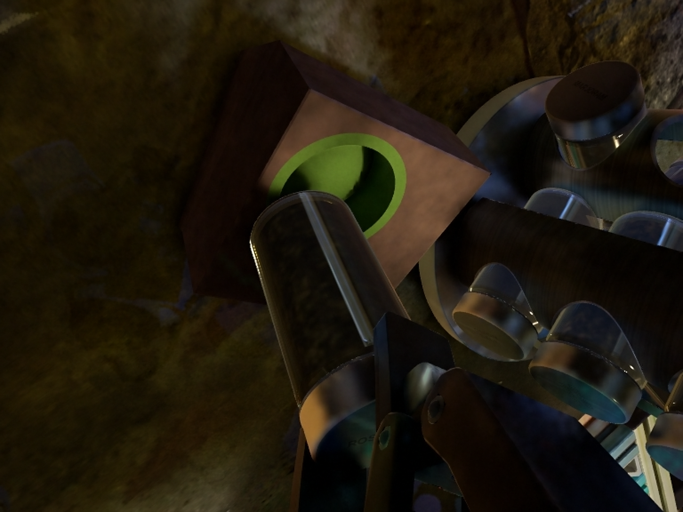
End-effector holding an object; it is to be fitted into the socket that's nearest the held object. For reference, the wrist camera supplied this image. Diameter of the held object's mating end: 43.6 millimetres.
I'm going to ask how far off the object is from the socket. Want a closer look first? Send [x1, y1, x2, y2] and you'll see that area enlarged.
[120, 80, 480, 440]
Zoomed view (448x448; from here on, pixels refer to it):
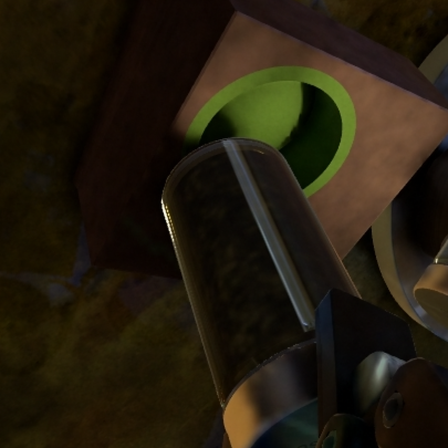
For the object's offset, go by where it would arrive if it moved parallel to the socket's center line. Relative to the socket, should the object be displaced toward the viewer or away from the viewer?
Toward the viewer
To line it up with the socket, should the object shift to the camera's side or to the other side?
the camera's side
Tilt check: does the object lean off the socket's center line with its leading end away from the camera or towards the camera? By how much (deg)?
0.9° away
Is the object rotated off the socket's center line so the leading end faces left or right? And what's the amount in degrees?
0.2° right
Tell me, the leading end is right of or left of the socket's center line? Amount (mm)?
19.1 mm left
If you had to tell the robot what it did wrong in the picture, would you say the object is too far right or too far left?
I'd say it's too far left.
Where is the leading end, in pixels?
(225, 187)
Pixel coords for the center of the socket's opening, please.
(271, 147)
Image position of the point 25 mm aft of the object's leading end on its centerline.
(247, 239)
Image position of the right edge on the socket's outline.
(340, 114)
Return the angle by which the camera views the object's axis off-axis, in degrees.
43.2
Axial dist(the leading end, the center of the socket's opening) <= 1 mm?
Yes
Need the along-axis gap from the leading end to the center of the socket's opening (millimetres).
0.7
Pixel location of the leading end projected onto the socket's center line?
(272, 149)
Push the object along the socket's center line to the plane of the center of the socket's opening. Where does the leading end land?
(225, 186)
